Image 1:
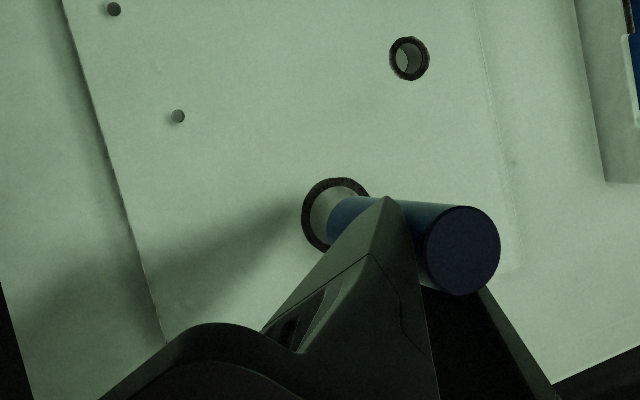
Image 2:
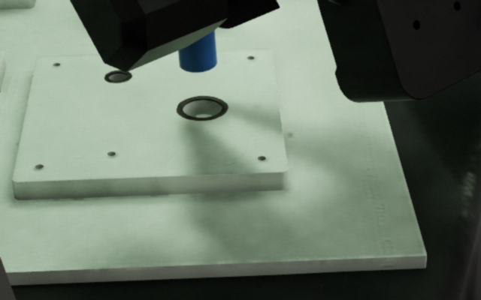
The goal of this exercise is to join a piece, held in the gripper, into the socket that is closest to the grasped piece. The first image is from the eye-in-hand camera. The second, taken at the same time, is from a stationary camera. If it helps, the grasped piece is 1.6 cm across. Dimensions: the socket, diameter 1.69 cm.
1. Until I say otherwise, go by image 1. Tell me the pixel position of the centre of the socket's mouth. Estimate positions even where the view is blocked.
x=338, y=216

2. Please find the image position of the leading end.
x=356, y=228

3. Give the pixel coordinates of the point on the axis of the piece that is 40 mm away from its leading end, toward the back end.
x=437, y=245

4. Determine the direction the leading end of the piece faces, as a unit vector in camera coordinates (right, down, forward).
[-0.33, -0.04, 0.94]

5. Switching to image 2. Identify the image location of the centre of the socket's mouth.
x=202, y=108

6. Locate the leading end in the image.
x=198, y=64

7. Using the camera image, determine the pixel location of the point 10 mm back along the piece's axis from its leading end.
x=196, y=43

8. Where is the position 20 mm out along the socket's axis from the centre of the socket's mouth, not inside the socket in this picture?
x=200, y=67

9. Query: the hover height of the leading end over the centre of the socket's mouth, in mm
23 mm

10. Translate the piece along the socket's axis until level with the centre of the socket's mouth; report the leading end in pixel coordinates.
x=200, y=112

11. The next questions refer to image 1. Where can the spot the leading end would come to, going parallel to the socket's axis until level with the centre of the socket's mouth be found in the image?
x=324, y=217

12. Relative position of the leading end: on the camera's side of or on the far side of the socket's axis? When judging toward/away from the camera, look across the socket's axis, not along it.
Camera's side

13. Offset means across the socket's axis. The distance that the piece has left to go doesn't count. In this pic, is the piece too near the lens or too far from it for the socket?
Too near

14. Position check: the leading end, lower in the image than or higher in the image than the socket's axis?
Lower

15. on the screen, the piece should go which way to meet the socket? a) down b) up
b

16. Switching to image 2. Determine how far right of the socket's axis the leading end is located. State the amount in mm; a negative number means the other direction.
-1
